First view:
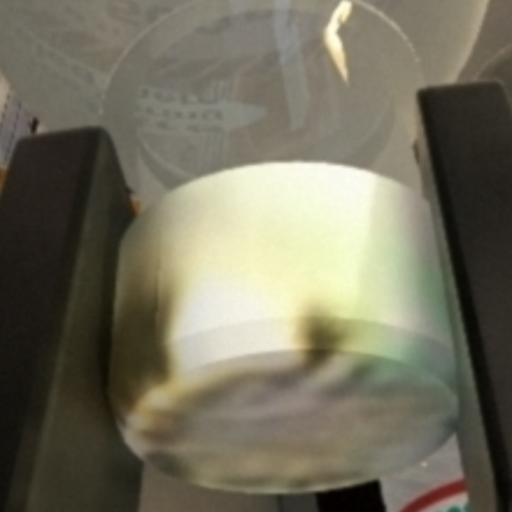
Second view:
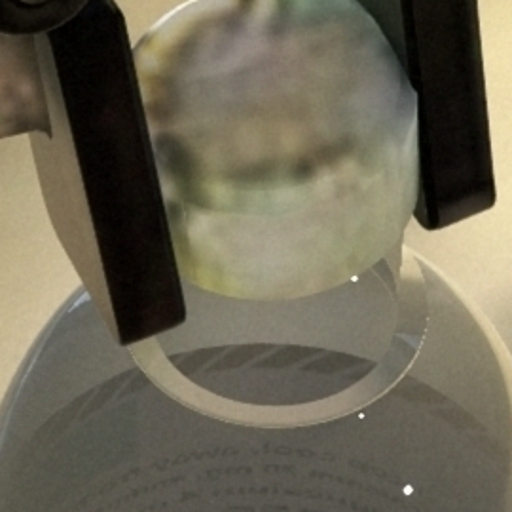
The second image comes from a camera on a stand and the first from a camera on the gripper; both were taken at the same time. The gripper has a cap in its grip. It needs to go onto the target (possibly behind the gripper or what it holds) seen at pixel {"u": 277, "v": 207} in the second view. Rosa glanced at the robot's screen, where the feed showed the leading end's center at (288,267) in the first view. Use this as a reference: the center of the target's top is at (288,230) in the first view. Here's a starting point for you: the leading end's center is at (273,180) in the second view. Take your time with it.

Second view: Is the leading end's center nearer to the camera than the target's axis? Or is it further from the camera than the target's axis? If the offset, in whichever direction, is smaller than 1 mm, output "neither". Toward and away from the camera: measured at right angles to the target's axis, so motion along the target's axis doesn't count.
neither
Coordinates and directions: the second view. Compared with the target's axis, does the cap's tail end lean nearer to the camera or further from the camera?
nearer
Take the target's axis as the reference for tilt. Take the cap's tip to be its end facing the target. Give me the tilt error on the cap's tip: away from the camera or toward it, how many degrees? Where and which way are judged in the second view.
Away from the camera, 6.5°
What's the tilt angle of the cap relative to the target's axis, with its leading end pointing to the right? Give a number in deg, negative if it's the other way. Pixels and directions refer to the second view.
4.5
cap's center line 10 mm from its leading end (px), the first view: (292,379)
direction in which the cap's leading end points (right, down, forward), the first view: [-0.08, -0.77, 0.63]
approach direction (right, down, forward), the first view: [-0.19, -0.71, 0.68]
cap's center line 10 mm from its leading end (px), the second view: (267,112)
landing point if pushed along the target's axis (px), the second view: (272,209)
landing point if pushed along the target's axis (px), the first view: (282,231)
